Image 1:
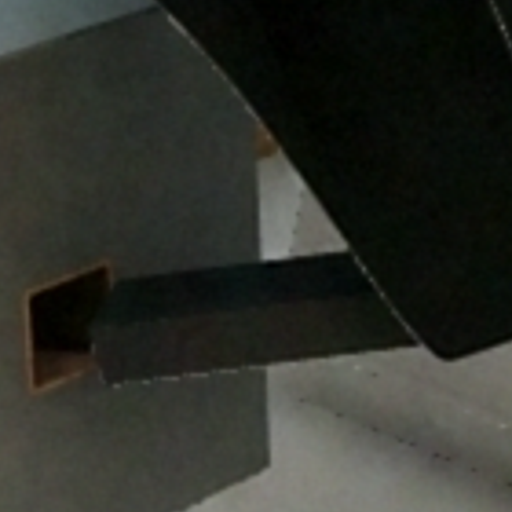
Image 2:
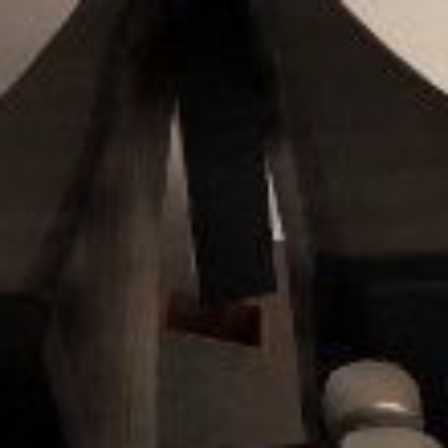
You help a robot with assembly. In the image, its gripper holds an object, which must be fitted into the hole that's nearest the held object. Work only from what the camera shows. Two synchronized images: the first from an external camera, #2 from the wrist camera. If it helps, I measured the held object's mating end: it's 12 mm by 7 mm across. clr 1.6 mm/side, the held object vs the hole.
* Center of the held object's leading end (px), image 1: x=109, y=332
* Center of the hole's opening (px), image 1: x=71, y=326
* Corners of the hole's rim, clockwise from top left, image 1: x=28, y=296, x=107, y=264, x=112, y=355, x=33, y=389
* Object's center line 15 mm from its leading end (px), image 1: x=244, y=315
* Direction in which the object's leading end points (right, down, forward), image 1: [-0.98, 0.13, 0.18]
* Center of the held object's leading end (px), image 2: x=234, y=285
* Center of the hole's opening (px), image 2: x=214, y=317
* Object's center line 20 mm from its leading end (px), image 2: x=223, y=173
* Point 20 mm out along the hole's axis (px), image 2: x=236, y=199
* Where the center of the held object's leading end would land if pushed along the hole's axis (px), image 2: x=227, y=321
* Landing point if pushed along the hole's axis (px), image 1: x=59, y=327

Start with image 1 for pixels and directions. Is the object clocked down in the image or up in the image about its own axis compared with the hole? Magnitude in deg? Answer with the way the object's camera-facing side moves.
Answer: Down, 13 degrees

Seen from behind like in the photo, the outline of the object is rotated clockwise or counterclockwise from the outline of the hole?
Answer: counterclockwise

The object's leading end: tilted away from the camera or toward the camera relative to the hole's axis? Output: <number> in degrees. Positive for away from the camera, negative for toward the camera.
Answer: -12

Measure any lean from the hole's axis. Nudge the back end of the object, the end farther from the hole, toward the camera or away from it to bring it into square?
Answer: Toward the camera

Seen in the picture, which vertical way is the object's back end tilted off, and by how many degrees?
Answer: Up, 12°

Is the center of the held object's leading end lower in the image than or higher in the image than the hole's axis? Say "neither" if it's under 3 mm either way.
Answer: neither

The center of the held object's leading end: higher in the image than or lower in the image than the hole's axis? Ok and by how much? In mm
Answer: Lower, 0.3 mm

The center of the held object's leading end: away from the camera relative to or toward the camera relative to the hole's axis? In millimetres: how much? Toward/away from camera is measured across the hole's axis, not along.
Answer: Toward, 2.2 mm
